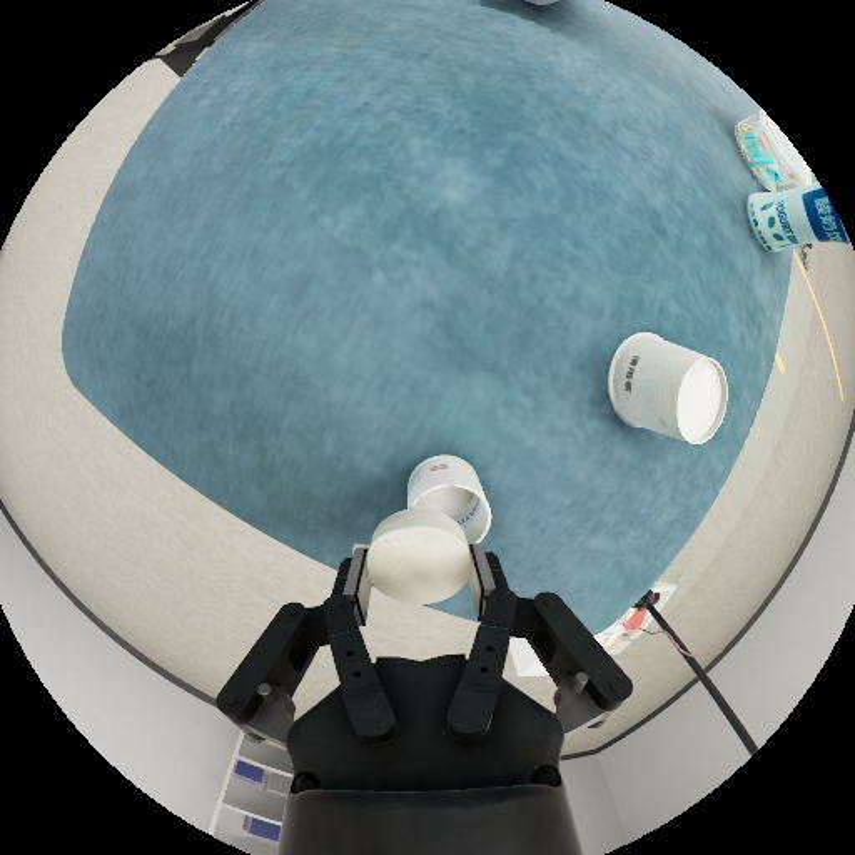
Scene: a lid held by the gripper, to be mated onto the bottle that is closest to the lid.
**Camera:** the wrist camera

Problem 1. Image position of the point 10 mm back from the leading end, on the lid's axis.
[419, 559]

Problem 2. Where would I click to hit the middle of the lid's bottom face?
[419, 548]

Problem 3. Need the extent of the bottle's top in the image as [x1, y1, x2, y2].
[406, 483, 491, 554]

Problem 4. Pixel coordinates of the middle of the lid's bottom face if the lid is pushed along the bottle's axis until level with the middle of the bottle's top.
[418, 538]

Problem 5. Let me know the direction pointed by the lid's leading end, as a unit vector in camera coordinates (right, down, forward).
[-0.03, -0.28, 0.96]

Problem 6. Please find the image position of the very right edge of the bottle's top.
[491, 517]

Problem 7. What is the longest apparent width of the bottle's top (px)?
85 px

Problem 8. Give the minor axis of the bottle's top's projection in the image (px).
70 px

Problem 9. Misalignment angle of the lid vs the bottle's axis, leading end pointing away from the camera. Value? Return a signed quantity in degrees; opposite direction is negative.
-1

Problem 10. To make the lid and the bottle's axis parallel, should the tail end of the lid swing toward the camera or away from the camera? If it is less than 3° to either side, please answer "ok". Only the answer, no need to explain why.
ok

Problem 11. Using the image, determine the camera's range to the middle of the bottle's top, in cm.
18.4 cm

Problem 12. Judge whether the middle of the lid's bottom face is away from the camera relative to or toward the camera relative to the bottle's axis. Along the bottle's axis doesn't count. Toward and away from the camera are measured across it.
away

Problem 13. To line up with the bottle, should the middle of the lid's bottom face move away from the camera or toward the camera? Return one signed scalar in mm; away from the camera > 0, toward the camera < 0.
-9.6

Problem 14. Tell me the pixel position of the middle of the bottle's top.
[449, 521]

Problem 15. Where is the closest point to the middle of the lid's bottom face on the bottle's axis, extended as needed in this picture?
[451, 531]
